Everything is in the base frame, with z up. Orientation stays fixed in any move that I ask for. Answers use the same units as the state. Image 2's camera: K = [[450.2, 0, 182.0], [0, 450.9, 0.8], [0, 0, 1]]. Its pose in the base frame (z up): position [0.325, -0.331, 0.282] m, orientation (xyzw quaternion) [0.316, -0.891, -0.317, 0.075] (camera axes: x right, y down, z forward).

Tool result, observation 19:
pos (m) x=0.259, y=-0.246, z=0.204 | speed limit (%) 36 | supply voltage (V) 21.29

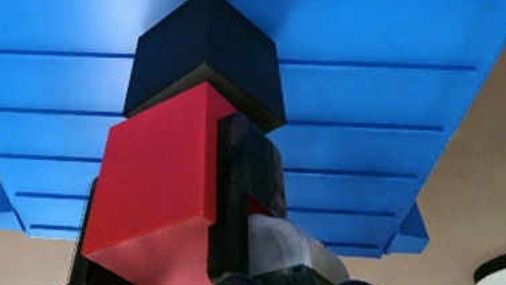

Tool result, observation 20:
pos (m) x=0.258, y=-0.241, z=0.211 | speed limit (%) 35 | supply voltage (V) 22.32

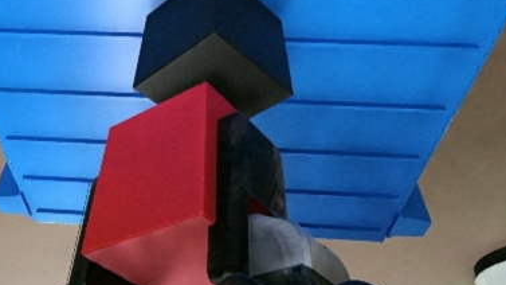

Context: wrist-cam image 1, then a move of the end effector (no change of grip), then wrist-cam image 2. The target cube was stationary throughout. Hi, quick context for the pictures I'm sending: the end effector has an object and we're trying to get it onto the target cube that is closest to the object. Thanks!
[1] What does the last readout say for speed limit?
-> 35%

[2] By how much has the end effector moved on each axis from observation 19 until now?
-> x=-0.001, y=0.005, z=0.007

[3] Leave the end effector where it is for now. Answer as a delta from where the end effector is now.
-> x=0.000, y=0.000, z=0.000
